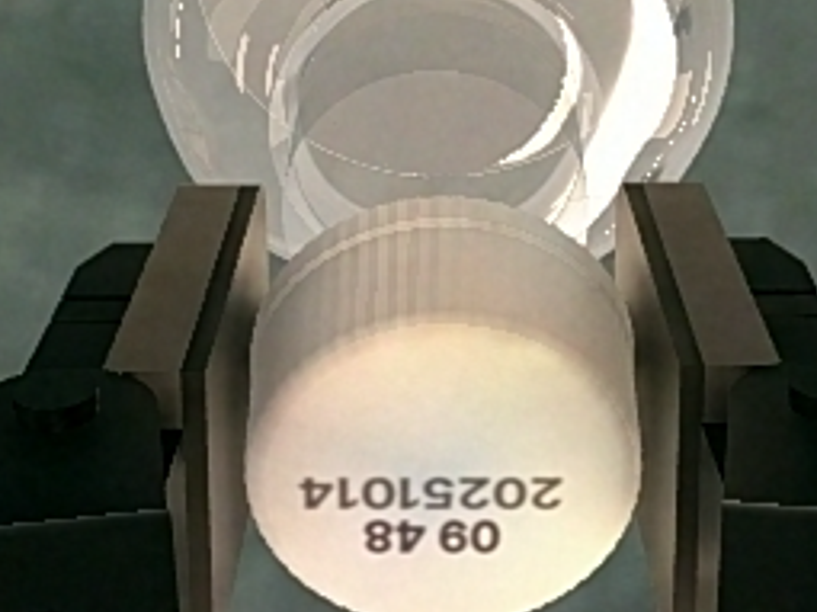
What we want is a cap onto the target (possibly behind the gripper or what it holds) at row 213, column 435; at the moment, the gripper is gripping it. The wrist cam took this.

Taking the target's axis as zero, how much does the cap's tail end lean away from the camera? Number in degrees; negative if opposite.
+6

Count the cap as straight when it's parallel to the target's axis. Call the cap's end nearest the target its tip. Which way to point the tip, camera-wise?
Away from the camera.

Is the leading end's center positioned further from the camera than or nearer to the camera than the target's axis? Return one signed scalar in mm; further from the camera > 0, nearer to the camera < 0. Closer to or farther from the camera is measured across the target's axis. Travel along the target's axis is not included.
+10

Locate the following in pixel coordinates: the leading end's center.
x=443, y=357

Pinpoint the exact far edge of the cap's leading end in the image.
x=440, y=507

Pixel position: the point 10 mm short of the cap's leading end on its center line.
x=443, y=440

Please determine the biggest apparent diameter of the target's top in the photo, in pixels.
308

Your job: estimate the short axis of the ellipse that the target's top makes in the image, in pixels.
276

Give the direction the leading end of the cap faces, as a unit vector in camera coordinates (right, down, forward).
[-0.03, -0.42, 0.91]

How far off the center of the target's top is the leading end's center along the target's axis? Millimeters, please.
6 mm

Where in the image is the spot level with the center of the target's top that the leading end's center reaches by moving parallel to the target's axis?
x=443, y=320
